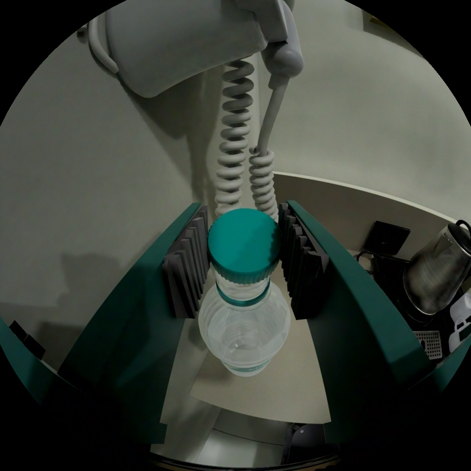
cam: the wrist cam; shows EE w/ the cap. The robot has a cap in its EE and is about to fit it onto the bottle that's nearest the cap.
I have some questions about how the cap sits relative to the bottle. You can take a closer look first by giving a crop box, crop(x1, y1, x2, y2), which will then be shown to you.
crop(200, 200, 310, 310)
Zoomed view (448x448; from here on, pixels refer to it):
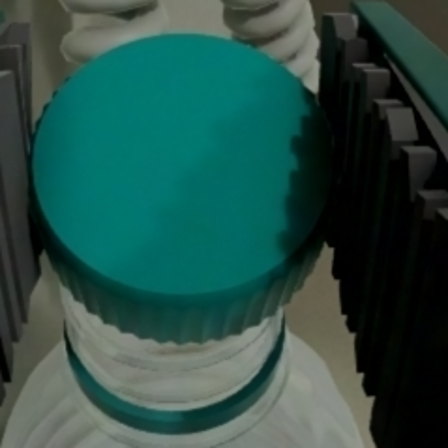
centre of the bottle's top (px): (171, 270)
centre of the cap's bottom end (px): (183, 205)
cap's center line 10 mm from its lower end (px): (183, 160)
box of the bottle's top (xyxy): [59, 189, 285, 367]
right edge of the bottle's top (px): (285, 264)
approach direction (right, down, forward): [0.06, 0.75, 0.66]
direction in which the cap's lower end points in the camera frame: [0.05, 0.52, 0.85]

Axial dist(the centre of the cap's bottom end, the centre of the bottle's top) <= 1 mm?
no
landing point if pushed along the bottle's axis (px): (185, 272)

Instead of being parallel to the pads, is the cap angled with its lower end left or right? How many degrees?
0°

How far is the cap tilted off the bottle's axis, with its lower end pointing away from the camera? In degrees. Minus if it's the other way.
17

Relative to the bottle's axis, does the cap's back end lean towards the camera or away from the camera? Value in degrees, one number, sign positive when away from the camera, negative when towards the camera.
-17

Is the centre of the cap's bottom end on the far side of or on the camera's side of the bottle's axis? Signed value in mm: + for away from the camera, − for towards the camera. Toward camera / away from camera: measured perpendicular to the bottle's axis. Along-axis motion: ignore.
-0.4
